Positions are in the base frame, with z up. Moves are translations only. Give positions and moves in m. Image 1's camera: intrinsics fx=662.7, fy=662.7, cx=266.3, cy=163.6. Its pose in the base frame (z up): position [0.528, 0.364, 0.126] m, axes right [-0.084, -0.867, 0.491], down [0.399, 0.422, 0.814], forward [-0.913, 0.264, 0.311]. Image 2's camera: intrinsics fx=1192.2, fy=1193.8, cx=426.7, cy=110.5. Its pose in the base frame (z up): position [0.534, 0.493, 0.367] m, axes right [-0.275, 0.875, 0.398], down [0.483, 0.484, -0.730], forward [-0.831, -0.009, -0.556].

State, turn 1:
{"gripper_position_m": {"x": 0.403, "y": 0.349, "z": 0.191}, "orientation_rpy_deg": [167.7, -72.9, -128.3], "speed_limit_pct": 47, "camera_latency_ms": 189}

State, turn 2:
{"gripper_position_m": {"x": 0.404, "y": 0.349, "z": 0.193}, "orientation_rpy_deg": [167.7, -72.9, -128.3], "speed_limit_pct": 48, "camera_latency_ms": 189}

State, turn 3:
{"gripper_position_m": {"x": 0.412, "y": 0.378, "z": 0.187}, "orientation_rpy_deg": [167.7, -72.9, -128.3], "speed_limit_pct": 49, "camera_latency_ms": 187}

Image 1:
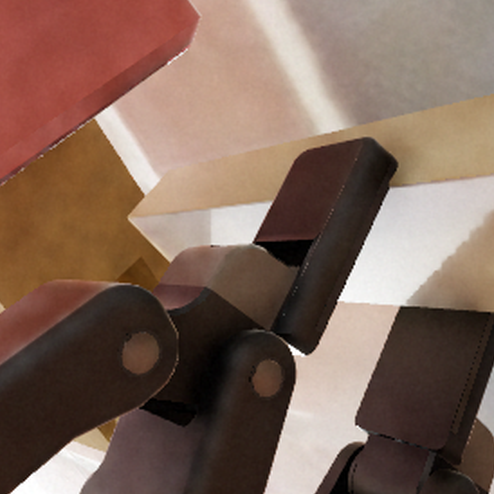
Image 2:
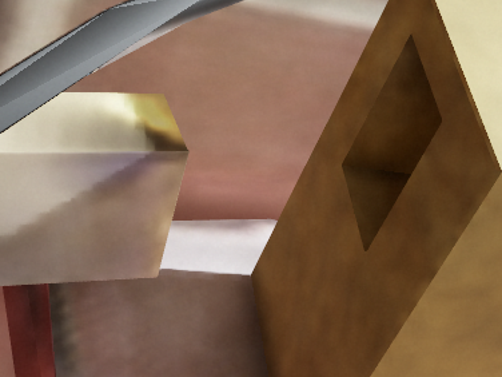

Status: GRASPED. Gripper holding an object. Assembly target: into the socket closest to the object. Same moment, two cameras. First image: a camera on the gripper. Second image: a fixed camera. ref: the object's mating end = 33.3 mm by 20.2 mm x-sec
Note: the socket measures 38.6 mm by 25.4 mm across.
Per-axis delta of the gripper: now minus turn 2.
{"x": 0.008, "y": 0.029, "z": -0.006}
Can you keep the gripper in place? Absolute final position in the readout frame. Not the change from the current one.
{"x": 0.412, "y": 0.378, "z": 0.187}
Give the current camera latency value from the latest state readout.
187 ms
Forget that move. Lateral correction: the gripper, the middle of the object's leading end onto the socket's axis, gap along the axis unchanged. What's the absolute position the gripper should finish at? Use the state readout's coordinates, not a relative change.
{"x": 0.421, "y": 0.384, "z": 0.216}
